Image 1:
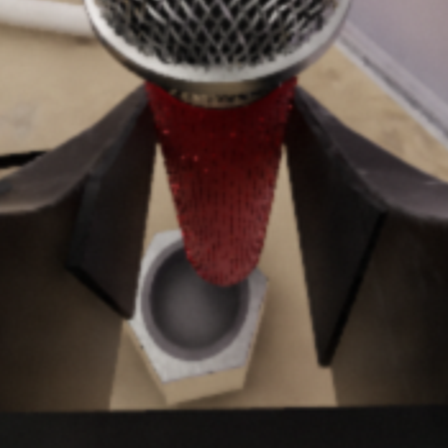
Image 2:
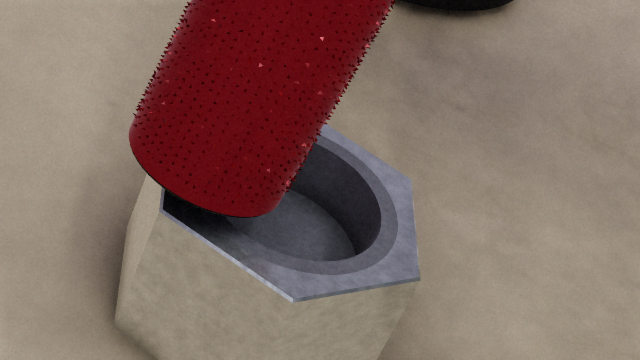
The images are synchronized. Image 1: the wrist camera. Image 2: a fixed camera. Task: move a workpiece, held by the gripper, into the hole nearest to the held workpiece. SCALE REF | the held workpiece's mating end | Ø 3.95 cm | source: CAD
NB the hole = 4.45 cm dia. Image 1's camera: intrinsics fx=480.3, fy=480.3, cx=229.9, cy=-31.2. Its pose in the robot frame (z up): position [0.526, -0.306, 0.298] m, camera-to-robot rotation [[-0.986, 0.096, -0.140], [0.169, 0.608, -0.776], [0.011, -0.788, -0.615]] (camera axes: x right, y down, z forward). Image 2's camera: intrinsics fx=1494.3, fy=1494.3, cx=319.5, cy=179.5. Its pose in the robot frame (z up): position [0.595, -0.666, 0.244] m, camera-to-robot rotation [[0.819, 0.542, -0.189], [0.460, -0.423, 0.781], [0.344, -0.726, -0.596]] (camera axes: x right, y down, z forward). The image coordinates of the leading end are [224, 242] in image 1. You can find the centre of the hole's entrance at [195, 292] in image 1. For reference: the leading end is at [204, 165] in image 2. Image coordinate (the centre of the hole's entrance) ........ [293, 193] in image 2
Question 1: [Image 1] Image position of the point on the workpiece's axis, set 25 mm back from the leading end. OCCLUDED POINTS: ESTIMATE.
[224, 228]

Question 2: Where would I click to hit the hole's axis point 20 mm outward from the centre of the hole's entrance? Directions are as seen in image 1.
[194, 276]

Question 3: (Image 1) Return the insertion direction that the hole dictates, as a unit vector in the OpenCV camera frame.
[-0.01, 0.79, 0.62]

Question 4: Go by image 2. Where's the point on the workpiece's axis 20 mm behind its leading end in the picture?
[241, 95]

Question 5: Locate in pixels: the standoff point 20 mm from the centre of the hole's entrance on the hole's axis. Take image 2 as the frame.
[323, 130]

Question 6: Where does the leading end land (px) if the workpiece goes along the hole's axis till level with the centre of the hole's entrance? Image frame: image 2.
[196, 186]

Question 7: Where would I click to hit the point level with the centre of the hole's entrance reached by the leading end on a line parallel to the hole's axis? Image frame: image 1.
[224, 248]

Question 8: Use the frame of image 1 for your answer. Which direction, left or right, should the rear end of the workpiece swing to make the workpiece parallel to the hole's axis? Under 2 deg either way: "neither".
neither

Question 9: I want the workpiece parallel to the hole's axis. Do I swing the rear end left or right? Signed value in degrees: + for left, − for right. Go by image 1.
-1.1

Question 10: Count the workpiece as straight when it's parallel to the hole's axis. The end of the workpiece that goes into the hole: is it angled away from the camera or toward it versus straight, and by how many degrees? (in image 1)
Away from the camera, 9.2°

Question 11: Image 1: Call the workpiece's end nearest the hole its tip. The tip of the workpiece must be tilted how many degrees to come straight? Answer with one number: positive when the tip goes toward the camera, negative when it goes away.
+9.2°

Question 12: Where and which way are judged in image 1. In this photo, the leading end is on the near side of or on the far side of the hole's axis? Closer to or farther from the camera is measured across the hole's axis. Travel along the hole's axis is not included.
far side

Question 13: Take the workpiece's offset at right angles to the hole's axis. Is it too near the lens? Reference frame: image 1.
No
